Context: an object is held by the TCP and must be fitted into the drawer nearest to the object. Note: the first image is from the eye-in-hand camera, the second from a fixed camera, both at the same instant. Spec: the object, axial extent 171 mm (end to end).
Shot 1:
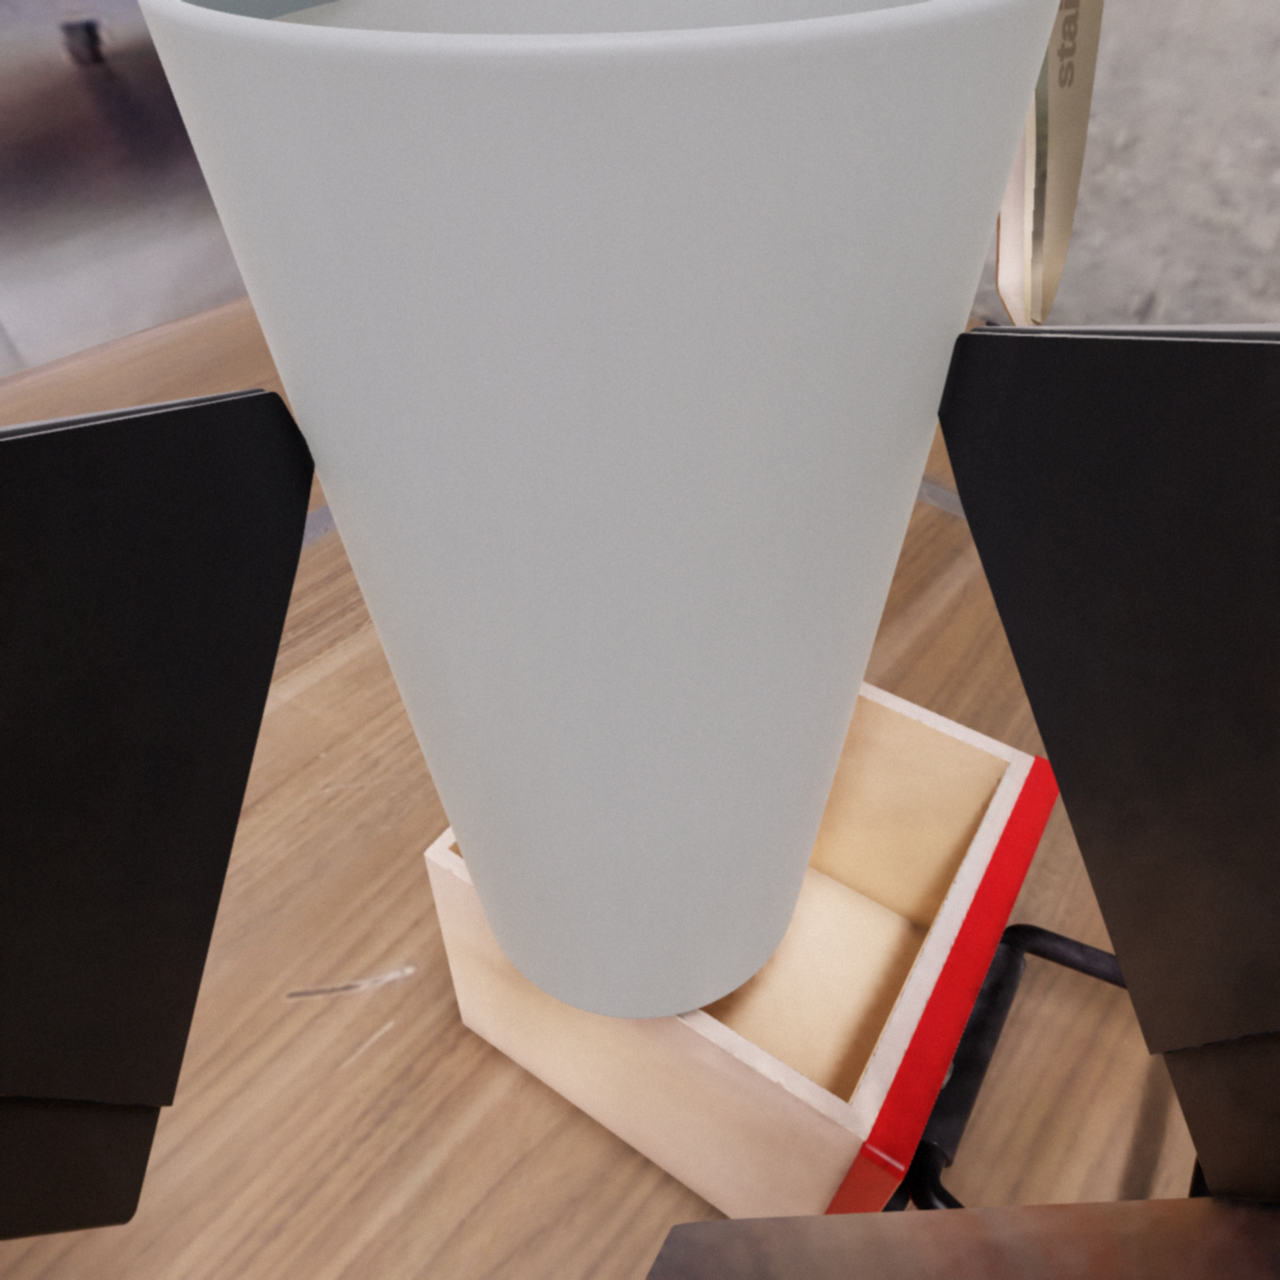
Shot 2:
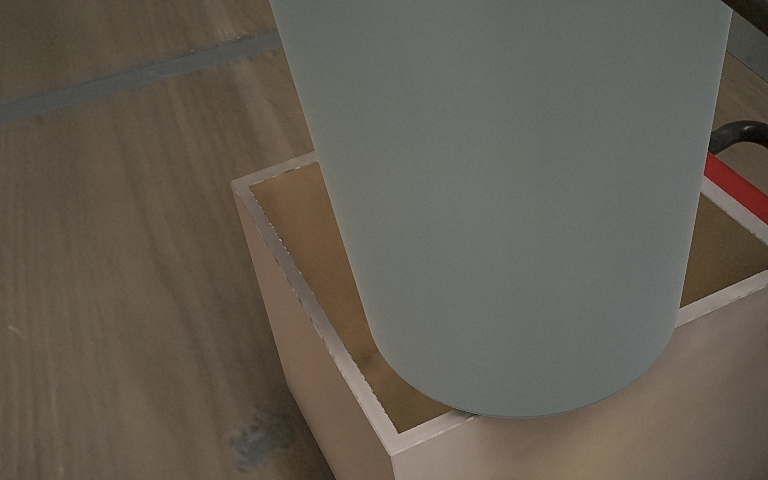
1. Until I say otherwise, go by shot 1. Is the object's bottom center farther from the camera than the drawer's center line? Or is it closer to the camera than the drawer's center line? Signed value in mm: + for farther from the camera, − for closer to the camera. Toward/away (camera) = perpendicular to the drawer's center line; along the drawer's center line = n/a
-24.9
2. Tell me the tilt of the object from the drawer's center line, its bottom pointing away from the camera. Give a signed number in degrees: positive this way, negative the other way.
1
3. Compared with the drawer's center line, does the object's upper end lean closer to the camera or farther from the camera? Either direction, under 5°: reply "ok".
ok
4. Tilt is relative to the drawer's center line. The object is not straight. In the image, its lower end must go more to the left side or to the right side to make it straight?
left
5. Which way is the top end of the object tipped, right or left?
It's tipped left.
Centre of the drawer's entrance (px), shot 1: (744, 803)
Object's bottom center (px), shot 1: (639, 866)
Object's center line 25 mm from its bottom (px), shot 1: (637, 801)
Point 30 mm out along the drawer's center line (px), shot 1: (759, 723)
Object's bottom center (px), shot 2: (519, 296)
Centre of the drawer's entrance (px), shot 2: (491, 220)
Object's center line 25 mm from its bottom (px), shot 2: (514, 218)
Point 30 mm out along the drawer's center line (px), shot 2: (485, 126)
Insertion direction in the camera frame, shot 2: [0.12, 0.76, 0.64]
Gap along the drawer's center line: 3.9 mm
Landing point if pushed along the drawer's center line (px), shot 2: (519, 307)
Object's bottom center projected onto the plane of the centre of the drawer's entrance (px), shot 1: (639, 875)
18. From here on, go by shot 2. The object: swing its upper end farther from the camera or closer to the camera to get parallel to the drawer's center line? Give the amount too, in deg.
3° farther
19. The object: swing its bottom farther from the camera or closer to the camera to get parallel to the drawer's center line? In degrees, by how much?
3° closer
